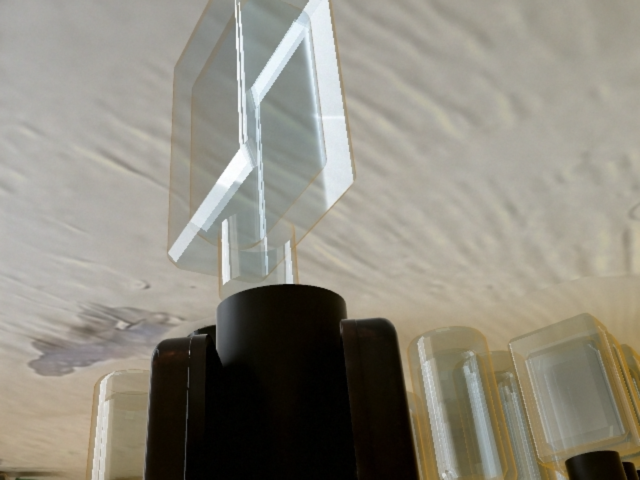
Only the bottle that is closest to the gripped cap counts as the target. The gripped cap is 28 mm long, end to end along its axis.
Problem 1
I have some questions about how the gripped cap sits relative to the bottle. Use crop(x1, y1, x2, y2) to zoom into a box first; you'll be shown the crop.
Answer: crop(70, 120, 430, 480)
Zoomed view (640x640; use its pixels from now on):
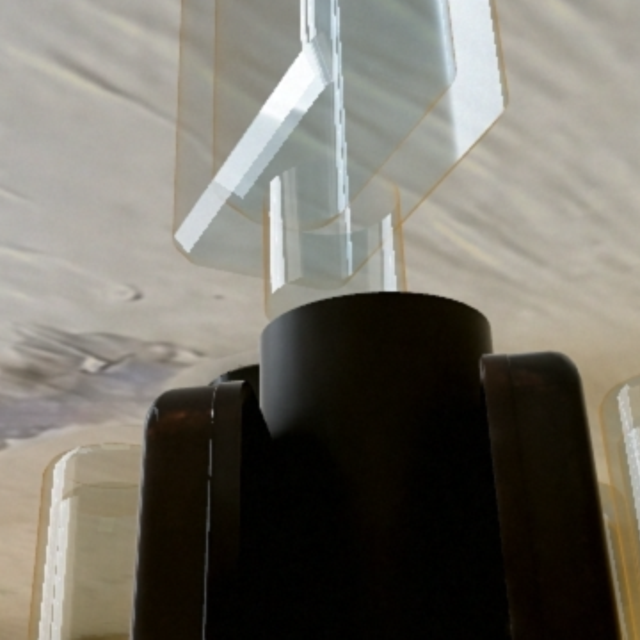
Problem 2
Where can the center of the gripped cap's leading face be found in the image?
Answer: [376, 339]
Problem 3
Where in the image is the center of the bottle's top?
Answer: [336, 308]
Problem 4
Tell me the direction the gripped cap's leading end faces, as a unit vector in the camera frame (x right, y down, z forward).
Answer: [-0.07, -0.88, 0.46]
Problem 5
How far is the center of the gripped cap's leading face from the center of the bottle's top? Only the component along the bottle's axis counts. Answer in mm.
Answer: 5.1 mm
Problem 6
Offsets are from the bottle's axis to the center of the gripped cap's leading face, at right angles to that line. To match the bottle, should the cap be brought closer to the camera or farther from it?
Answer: Farther
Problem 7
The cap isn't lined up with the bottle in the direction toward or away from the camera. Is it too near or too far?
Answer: Too near
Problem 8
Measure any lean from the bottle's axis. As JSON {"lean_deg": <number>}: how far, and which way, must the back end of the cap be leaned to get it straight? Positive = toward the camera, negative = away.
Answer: {"lean_deg": 5.2}
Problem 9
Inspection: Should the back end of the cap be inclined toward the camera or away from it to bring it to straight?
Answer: The back end should be inclined 5.2° toward the camera.
